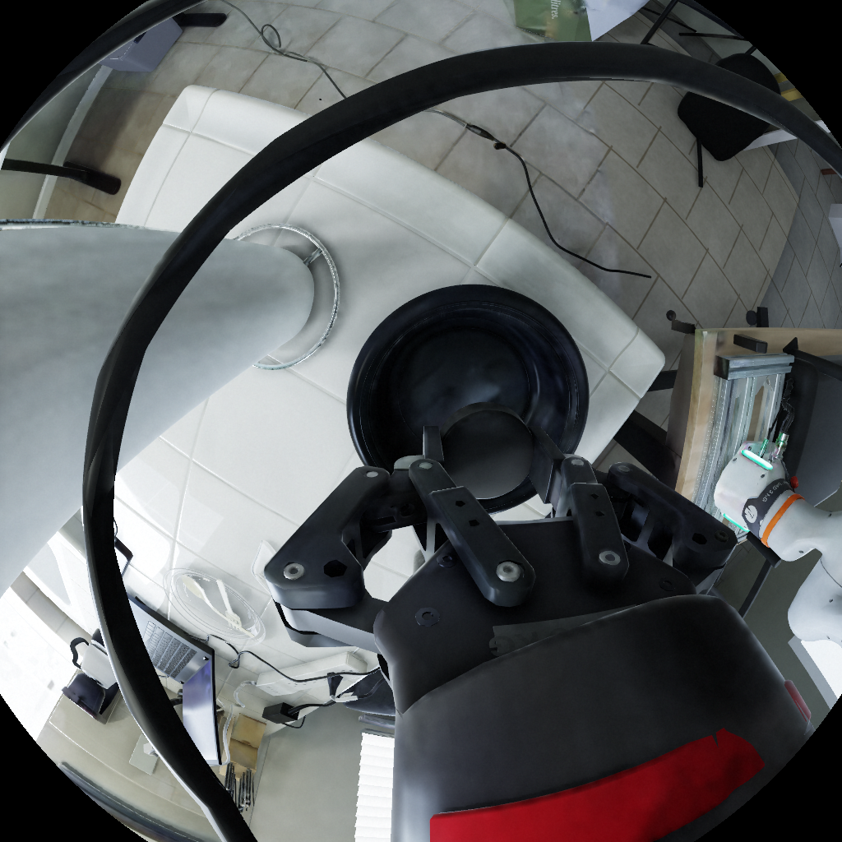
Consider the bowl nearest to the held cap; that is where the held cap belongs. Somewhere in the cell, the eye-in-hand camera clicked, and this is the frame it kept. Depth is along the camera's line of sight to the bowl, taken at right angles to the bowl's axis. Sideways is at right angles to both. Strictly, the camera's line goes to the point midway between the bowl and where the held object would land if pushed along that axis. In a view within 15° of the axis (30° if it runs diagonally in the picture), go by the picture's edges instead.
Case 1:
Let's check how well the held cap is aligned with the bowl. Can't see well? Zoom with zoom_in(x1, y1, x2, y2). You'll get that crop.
zoom_in(190, 90, 670, 570)
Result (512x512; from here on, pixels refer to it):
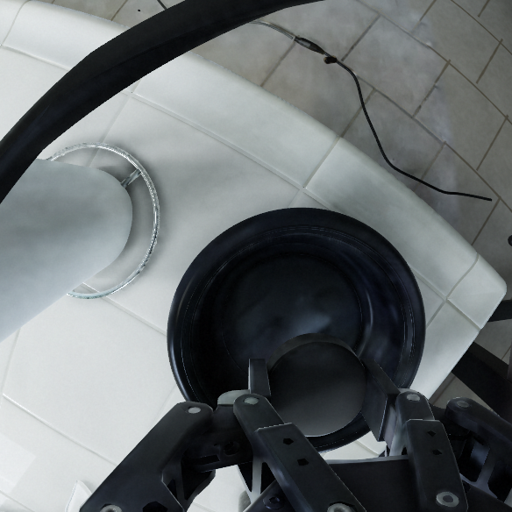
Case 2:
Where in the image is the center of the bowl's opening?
(302,347)
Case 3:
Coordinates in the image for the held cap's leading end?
(312,380)
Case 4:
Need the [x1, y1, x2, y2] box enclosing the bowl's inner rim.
[185, 228, 410, 444]
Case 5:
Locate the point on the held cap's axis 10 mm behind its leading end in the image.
(316,390)
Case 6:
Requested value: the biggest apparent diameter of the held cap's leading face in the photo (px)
99 px
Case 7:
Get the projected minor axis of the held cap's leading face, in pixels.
88 px
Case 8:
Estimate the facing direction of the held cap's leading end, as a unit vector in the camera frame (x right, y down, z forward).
[0.00, -0.37, 0.93]
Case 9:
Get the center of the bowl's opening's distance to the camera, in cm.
24.4 cm
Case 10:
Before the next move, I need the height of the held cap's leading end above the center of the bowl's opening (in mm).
76.9 mm
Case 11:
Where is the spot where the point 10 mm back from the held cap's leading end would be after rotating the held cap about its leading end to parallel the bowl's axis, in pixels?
(316,390)
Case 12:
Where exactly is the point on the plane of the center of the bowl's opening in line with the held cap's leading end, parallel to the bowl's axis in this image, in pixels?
(292,327)
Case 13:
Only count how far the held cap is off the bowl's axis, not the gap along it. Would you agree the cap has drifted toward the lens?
Yes
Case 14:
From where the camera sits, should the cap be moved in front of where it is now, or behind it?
behind
